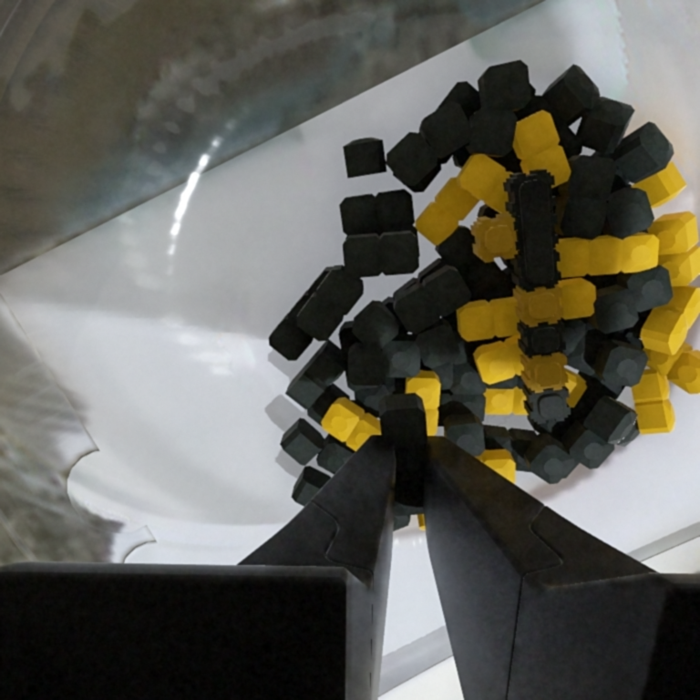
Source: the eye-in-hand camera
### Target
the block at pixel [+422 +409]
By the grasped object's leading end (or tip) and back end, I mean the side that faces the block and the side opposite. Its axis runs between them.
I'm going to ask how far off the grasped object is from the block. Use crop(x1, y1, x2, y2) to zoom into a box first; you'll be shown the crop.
crop(280, 310, 480, 510)
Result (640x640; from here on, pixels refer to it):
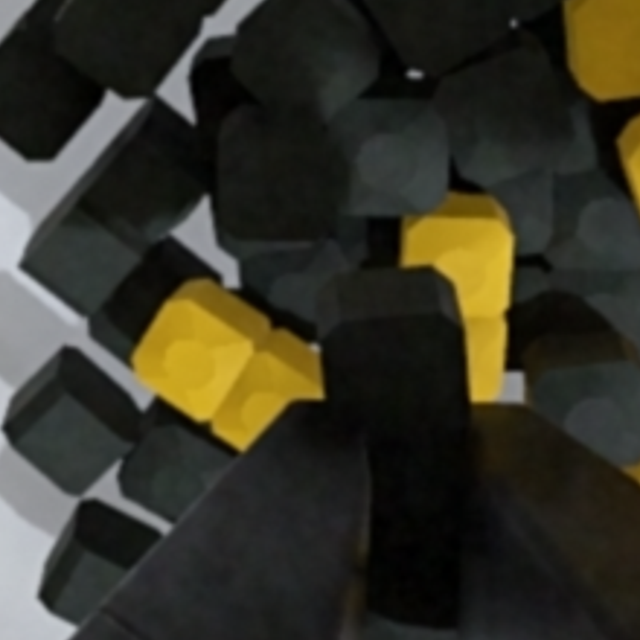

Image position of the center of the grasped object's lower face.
(397, 435)

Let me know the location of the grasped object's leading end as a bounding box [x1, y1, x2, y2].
[312, 261, 476, 597]

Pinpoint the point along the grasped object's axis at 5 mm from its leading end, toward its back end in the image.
(403, 478)

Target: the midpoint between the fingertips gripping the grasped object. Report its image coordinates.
(389, 481)

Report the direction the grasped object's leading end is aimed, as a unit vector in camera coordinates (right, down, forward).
[0.02, -0.35, 0.94]

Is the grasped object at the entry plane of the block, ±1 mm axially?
no

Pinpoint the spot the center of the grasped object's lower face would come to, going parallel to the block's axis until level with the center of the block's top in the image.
(386, 327)

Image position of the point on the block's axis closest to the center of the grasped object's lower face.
(476, 425)

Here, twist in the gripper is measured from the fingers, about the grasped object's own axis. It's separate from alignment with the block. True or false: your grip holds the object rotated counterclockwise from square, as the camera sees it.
True

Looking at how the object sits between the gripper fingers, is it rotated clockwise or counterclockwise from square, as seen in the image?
Counterclockwise

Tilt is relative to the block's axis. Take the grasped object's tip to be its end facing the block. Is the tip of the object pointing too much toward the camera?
Yes

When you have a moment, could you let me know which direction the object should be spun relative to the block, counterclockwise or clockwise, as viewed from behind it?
Clockwise

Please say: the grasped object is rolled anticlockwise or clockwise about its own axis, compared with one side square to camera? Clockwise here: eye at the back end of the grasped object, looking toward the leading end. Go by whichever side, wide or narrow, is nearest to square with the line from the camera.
clockwise
